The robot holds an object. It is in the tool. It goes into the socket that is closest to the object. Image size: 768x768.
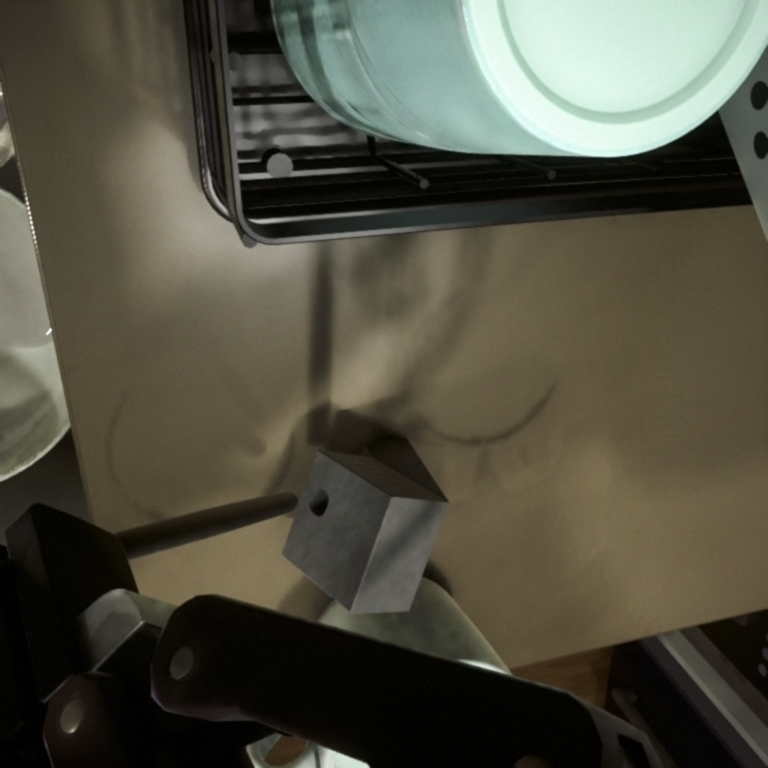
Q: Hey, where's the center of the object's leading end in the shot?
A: (288, 501)
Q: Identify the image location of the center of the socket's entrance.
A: (318, 502)
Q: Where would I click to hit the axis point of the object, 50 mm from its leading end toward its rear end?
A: (246, 512)
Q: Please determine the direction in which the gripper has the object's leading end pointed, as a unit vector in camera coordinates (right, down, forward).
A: [0.15, 0.08, 0.99]
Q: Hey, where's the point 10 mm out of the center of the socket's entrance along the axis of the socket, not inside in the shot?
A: (299, 500)
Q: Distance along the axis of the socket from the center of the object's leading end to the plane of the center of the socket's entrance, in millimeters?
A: 9.4 mm
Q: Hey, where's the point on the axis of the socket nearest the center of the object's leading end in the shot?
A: (300, 500)
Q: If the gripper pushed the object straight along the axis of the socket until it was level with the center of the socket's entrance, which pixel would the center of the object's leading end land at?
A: (307, 502)
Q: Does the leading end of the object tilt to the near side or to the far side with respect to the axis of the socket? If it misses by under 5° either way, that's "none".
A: Far side
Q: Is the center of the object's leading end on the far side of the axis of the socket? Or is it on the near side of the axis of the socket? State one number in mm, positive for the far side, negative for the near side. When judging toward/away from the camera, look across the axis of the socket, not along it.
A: 6.9
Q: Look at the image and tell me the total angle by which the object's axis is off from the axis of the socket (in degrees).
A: 36°
